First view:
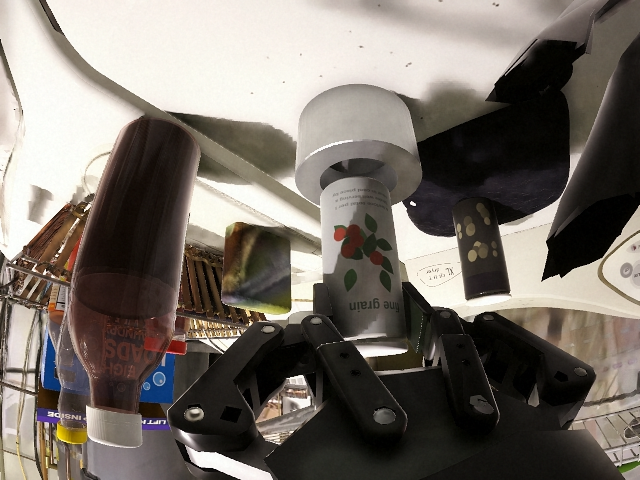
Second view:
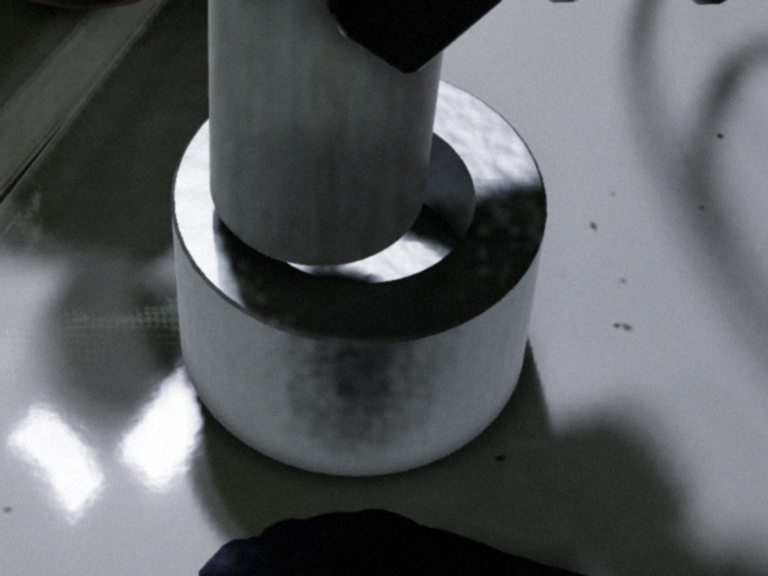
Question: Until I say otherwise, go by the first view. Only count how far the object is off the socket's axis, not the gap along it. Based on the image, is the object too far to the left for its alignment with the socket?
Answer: Yes
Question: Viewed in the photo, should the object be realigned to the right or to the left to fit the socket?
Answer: Right
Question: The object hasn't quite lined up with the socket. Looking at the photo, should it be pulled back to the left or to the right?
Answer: It should be pulled back to the right.
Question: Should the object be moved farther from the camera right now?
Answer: No
